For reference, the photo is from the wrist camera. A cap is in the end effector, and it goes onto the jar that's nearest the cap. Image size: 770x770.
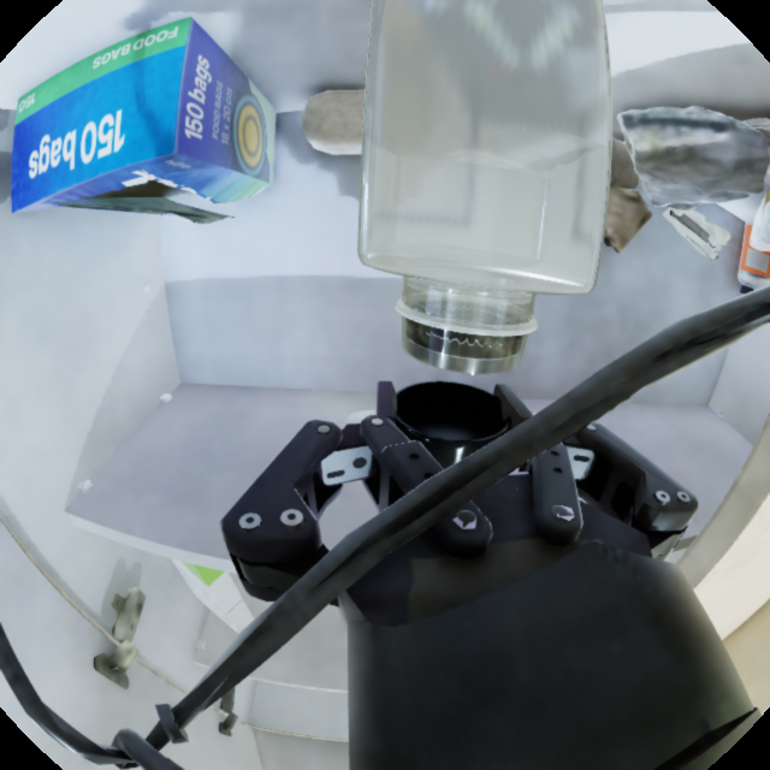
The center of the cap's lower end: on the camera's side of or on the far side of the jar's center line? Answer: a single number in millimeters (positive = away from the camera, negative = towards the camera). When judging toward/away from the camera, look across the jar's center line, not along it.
0

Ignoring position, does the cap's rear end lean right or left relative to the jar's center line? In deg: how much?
Right, 1°

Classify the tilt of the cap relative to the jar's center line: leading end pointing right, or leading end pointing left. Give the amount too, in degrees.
Left, 1°

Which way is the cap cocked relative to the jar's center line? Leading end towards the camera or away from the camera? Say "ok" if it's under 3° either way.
ok

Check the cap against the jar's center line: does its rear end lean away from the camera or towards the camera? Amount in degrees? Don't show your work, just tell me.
Towards, 1°
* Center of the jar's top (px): [461, 349]
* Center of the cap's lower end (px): [451, 406]
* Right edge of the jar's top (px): [521, 358]
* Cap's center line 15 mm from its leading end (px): [447, 435]
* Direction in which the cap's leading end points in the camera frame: [0.03, -0.90, -0.43]
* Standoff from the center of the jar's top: 27 mm
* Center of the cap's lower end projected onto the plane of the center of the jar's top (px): [460, 348]
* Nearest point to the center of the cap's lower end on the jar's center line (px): [453, 407]
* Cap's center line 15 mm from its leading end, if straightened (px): [447, 434]
